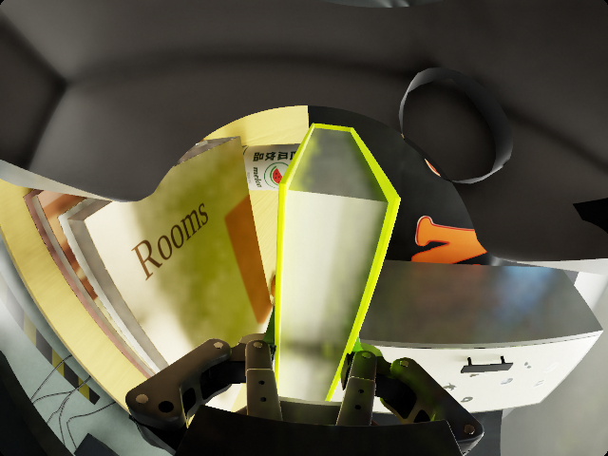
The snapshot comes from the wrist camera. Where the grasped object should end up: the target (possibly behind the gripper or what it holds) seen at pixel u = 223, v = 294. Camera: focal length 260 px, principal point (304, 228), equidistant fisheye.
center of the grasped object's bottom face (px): (292, 283)
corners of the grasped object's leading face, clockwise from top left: (312, 122), (295, 305), (275, 427), (278, 183)
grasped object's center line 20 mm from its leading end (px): (315, 286)
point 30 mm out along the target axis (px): (253, 300)
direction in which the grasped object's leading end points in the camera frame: [-0.99, -0.12, 0.04]
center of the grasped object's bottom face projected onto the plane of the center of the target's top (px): (231, 274)
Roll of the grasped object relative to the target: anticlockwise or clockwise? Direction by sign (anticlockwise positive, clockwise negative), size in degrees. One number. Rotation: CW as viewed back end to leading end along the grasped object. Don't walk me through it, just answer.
-1
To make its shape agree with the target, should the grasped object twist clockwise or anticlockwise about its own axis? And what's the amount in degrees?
anticlockwise, 1°
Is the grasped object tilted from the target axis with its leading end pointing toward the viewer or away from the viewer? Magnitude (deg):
toward, 13°
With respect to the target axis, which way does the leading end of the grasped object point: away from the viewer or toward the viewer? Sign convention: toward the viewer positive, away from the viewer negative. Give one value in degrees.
13
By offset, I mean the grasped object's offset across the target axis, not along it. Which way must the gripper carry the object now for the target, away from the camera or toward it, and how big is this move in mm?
Toward the camera, 8.3 mm.
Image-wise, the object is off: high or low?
High
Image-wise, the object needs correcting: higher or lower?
Lower
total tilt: 13°
